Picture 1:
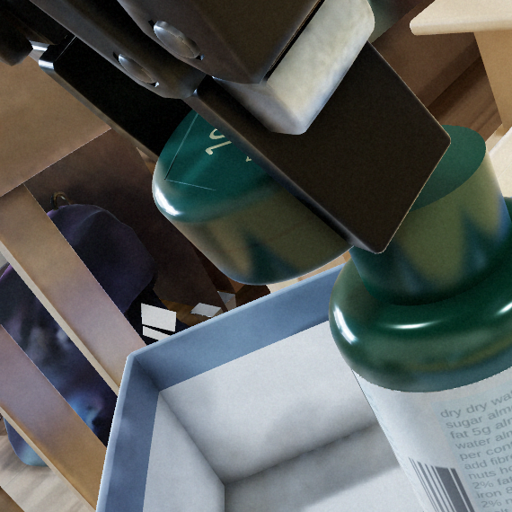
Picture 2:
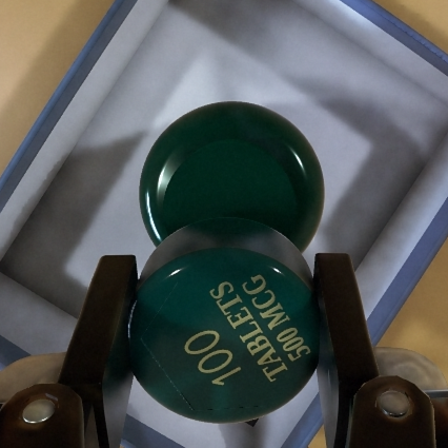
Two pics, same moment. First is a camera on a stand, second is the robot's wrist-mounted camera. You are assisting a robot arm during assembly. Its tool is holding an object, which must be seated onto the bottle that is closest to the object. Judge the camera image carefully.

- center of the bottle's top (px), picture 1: (404, 169)
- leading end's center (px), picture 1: (313, 194)
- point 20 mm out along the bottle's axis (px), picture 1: (365, 71)
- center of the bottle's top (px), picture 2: (230, 209)
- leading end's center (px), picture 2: (227, 297)
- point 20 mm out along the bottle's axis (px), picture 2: (227, 225)
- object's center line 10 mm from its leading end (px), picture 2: (225, 322)
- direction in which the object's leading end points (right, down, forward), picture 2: [-0.05, -0.28, 0.96]
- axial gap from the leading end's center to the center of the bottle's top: 6.9 mm
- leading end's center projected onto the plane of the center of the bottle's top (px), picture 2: (228, 289)
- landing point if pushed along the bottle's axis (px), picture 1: (329, 227)
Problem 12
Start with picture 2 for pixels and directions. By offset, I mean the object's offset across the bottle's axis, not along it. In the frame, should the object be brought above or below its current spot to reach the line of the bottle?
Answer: Above
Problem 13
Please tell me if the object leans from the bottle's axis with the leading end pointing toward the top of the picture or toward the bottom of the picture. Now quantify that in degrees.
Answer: 13° up
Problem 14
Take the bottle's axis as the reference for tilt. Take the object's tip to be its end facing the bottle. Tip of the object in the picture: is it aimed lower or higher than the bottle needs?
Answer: higher
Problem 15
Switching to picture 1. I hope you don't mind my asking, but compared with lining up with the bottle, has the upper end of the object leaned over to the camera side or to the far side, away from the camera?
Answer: Camera side
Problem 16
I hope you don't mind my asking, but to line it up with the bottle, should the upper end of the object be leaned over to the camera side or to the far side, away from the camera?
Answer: Far side
